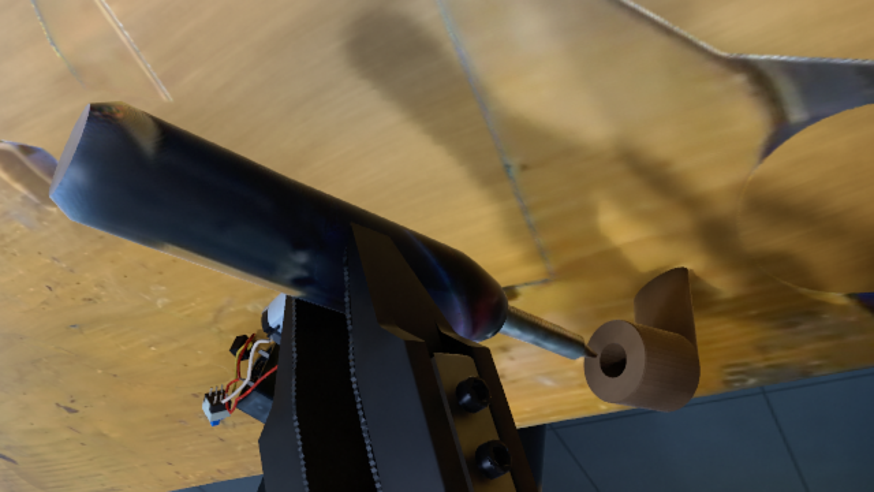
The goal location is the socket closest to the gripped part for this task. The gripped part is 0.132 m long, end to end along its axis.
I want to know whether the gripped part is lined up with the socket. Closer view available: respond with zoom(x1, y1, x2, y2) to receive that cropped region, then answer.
zoom(490, 270, 670, 450)
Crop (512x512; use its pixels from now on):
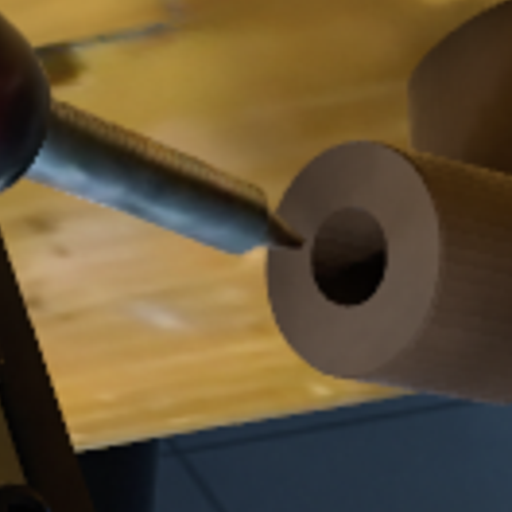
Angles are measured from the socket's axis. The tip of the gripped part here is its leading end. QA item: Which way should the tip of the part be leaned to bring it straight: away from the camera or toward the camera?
The tip should be leaned 5° toward the camera.
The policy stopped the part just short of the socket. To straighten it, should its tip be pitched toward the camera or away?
Its tip should be pitched toward the camera.
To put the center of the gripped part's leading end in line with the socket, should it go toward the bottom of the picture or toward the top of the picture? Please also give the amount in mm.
0.3 mm down
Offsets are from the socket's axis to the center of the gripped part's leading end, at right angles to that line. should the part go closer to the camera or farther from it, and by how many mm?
closer to the camera, 3.9 mm
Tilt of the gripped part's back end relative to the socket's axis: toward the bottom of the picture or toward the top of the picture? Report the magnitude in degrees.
6° up
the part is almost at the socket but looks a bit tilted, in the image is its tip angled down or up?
its tip is angled down.
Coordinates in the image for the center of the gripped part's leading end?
(301, 243)
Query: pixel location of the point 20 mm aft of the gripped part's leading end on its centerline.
(156, 185)
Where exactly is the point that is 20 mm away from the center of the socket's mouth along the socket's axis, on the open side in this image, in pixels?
(184, 222)
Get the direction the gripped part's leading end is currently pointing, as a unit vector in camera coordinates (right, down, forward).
[0.76, 0.34, 0.55]
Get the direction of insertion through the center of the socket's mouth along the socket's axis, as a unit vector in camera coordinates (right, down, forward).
[0.83, 0.23, 0.50]
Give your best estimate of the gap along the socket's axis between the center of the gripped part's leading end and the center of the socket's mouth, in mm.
2.2
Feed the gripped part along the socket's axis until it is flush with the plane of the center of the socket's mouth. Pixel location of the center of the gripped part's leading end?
(318, 247)
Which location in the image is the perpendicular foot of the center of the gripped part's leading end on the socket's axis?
(331, 253)
